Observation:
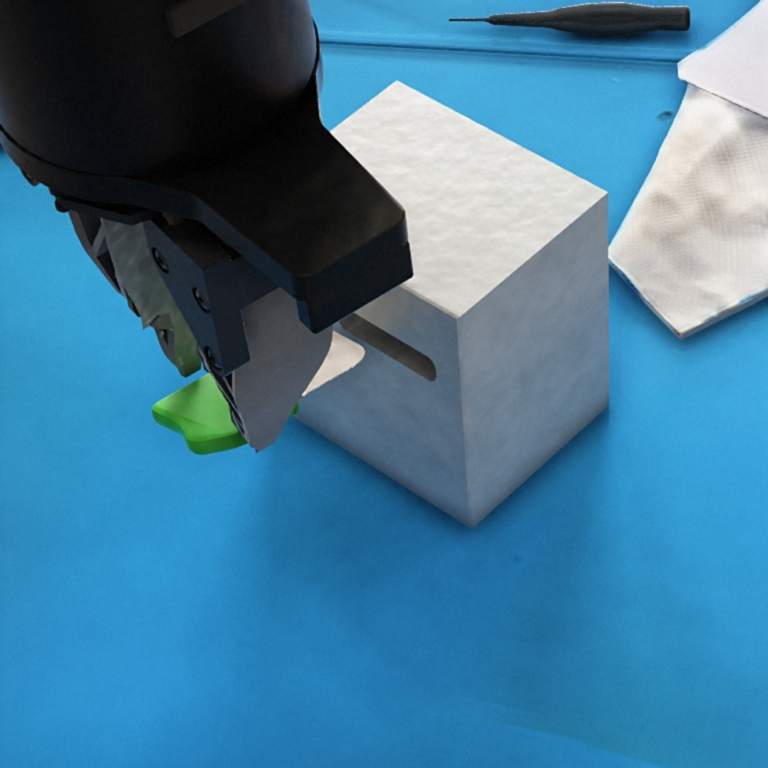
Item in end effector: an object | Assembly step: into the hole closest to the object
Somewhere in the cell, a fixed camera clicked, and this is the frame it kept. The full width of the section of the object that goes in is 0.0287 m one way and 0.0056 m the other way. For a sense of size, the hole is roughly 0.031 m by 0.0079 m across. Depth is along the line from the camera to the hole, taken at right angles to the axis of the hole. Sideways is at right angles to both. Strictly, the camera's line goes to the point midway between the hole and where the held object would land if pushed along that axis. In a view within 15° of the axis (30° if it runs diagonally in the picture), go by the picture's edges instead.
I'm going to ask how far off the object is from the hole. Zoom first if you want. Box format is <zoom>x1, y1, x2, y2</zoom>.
<zoom>70, 160, 510, 600</zoom>
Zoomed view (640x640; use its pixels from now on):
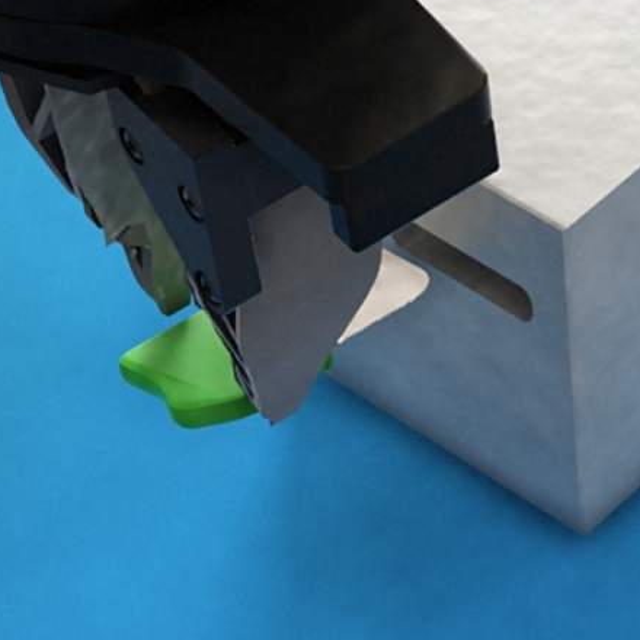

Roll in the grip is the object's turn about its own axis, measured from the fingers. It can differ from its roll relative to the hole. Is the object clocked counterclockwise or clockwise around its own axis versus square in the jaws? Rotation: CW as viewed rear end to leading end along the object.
counterclockwise

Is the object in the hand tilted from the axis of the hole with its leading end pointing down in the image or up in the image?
down

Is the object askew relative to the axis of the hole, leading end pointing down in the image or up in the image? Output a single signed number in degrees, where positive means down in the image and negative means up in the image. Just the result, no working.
8

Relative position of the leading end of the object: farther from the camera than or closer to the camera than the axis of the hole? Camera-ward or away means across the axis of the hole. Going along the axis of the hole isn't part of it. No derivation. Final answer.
farther

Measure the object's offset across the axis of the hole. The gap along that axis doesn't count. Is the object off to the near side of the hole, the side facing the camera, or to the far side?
far

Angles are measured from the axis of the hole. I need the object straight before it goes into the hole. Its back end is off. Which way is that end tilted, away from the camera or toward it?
Away from the camera.

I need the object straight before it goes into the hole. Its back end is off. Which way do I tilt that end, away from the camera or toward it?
Toward the camera.

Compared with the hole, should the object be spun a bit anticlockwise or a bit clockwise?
clockwise

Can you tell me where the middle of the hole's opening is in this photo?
[459, 266]

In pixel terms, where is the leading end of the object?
[399, 257]

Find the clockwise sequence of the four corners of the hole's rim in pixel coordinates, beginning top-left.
[386, 206], [531, 292], [534, 327], [390, 241]

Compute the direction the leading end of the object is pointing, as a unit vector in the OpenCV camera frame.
[0.79, -0.48, 0.39]

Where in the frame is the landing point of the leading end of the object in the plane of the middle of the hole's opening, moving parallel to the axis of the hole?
[409, 249]

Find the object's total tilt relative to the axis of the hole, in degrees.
10
